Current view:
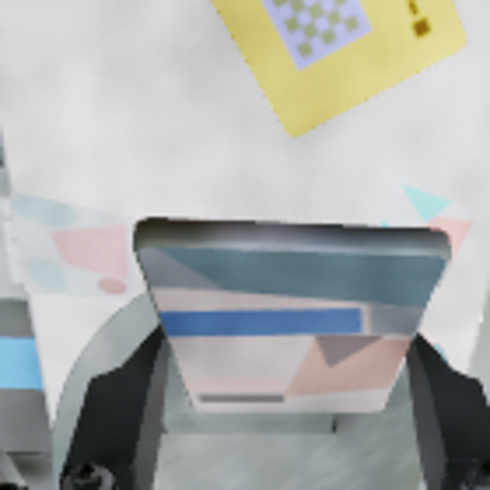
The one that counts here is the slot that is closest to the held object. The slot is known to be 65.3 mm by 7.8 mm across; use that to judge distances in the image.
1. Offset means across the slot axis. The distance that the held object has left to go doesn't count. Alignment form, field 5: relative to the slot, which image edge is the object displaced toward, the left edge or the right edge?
Right edge
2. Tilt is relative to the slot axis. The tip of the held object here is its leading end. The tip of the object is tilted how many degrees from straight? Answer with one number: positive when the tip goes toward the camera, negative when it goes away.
-2°
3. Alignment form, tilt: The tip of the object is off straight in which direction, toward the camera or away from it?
The tip is off straight by 2° away from the camera.
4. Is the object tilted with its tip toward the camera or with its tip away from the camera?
It's tilted 2° with its tip away from the camera.
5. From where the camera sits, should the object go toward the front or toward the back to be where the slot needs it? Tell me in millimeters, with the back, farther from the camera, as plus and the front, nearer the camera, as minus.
+2 mm
